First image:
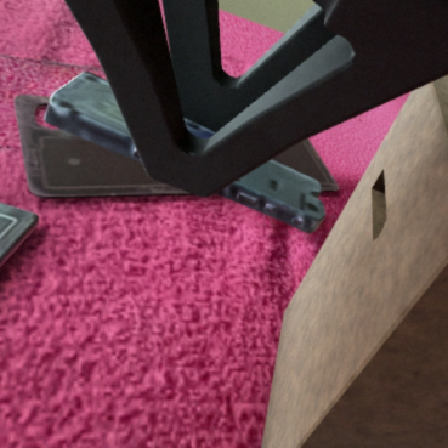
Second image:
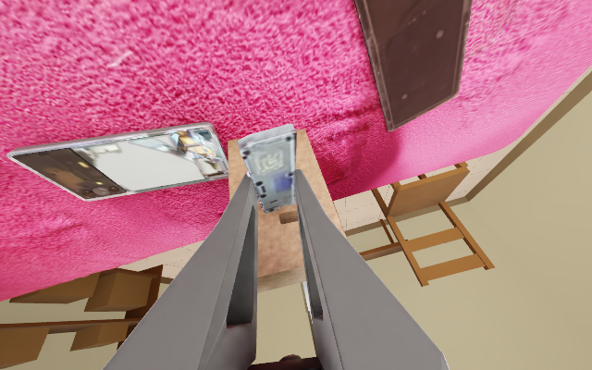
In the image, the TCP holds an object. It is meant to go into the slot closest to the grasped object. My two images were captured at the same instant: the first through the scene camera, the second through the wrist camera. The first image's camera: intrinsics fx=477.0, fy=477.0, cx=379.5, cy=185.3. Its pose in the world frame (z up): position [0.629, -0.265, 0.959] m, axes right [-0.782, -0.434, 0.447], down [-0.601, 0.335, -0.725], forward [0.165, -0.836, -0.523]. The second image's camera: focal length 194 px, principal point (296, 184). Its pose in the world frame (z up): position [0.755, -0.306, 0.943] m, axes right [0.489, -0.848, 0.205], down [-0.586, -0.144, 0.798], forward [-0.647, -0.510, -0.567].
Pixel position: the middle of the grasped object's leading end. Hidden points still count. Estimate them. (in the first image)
(322, 208)
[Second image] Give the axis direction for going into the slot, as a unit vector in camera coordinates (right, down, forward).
[0.01, 0.58, 0.82]
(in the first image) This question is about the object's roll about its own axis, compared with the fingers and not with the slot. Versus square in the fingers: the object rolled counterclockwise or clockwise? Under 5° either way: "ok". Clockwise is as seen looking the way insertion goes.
Counterclockwise
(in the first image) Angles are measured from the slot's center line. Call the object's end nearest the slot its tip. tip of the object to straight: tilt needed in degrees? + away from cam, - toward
-4°
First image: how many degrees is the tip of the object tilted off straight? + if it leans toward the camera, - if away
-4°
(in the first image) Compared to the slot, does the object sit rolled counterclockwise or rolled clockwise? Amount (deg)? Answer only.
Counterclockwise, 8°
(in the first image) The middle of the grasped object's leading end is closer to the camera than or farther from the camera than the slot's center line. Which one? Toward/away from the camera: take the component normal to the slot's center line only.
Closer
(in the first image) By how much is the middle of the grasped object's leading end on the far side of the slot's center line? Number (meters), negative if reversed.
-0.009
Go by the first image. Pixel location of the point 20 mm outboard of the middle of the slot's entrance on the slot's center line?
(316, 180)
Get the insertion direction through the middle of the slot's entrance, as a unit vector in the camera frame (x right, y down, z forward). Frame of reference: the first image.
[0.89, 0.35, 0.28]
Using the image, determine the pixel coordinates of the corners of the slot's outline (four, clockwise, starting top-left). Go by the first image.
(383, 168), (387, 222), (372, 244), (371, 188)
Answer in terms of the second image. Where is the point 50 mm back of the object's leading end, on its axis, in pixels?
(270, 161)
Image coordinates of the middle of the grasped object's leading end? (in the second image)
(279, 206)
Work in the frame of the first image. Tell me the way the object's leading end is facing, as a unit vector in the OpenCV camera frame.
[0.84, 0.41, 0.35]
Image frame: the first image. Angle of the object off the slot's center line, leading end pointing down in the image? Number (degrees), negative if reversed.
4
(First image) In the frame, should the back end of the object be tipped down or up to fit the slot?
down
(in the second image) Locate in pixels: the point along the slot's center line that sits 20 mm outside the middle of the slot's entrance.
(295, 201)
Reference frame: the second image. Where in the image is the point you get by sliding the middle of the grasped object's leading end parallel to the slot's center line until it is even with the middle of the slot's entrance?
(281, 218)
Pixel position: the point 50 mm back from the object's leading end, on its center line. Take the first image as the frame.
(134, 125)
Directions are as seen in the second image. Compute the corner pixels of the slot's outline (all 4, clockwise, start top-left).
(276, 214), (312, 206), (315, 217), (278, 225)
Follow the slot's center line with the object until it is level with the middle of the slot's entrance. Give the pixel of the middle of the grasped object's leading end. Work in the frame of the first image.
(378, 229)
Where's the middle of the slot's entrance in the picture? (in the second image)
(296, 215)
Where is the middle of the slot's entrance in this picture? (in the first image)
(378, 204)
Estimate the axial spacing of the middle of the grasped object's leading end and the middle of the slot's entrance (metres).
0.017 m
